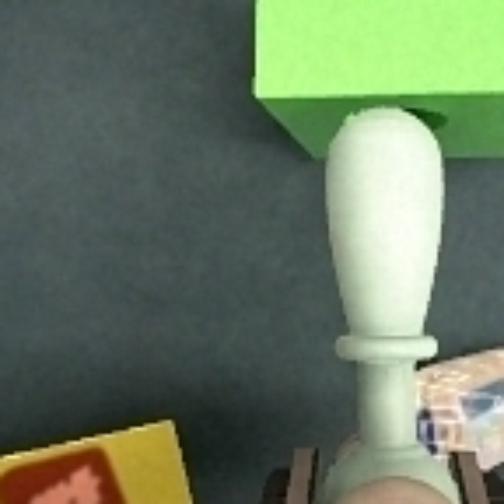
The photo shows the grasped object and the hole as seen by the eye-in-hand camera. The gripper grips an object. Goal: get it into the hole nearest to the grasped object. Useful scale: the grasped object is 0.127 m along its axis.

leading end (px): (383, 109)
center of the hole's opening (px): (396, 121)
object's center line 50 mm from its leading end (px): (385, 287)
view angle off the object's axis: 73°
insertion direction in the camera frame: [0.01, -0.99, 0.12]
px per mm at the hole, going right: 3.2
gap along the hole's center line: 2.2 mm
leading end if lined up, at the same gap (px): (396, 128)
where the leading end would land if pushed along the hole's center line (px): (383, 101)
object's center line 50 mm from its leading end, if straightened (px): (382, 287)
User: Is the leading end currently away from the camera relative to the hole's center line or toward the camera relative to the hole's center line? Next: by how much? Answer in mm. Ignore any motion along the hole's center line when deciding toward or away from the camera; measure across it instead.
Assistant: Hard to tell from this view: probably between 34.0 mm toward and 16.0 mm toward. A closer look or another angle would help.
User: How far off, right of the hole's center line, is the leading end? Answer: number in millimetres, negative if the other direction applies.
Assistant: -3.7
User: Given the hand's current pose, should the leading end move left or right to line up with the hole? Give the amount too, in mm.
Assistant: right, 3.7 mm
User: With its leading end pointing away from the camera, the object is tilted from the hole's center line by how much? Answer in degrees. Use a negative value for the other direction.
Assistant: 1
